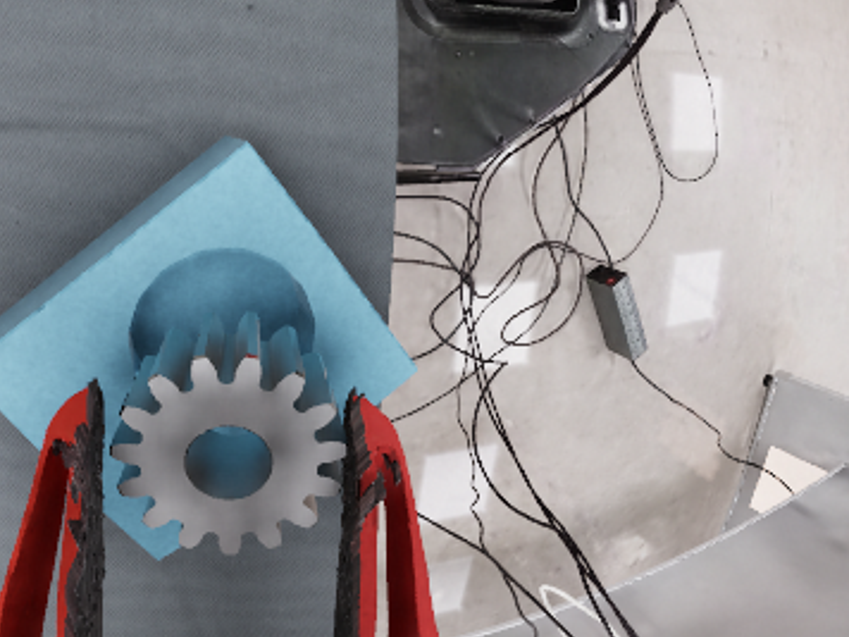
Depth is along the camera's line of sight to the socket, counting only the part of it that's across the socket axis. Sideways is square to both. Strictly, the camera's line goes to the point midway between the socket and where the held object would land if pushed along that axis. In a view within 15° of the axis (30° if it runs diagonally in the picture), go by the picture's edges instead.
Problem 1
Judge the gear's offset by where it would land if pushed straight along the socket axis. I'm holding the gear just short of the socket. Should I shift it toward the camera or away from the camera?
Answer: I should shift it toward the camera.
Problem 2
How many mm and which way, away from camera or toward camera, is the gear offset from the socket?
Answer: 8 mm away from the camera.
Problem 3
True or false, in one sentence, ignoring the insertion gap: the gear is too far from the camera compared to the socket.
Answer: True, it is too far from the camera.
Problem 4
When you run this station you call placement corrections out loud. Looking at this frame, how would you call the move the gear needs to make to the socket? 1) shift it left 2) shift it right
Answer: 2
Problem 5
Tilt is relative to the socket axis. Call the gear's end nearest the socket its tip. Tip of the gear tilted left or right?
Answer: Right
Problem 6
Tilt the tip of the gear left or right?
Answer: Left
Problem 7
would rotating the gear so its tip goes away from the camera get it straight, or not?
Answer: no
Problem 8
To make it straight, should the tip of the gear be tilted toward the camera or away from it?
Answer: The tip should be tilted 4° toward the camera.
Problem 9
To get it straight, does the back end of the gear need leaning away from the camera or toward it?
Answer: Away from the camera
